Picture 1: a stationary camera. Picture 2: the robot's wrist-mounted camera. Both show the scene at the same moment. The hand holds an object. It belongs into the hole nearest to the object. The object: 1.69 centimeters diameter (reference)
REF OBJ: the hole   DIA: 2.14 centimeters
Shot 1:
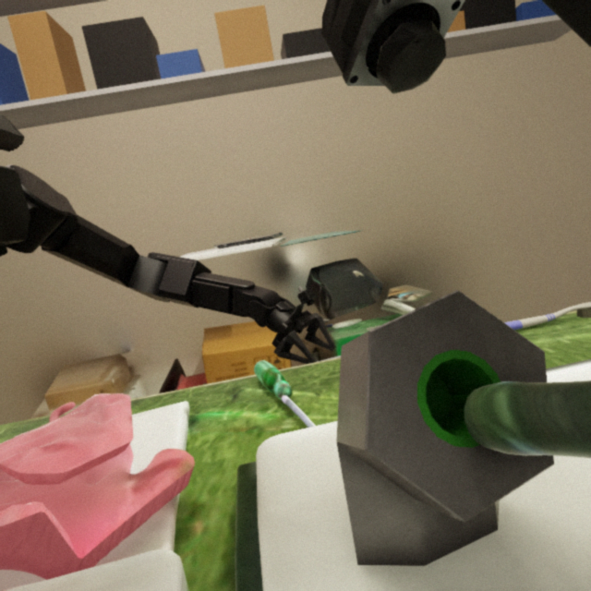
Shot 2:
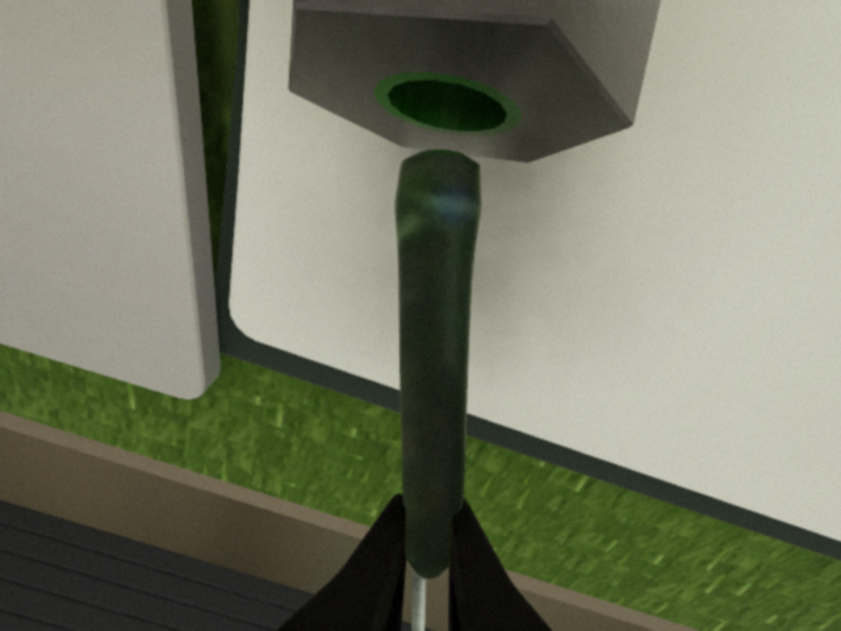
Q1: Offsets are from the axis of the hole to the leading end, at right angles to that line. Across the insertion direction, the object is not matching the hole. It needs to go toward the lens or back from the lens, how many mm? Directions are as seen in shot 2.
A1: Toward the lens, 5.4 mm.
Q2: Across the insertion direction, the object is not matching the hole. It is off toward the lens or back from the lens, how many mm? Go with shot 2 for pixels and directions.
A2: Back from the lens, 5.4 mm.
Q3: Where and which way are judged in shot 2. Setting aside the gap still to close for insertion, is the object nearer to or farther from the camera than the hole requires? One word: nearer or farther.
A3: farther
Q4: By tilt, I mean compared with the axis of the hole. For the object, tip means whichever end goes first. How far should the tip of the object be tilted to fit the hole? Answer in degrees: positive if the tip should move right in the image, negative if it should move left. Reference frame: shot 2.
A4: +9°
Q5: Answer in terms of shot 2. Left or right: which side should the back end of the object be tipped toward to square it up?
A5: Left
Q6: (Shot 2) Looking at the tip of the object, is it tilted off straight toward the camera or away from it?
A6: Toward
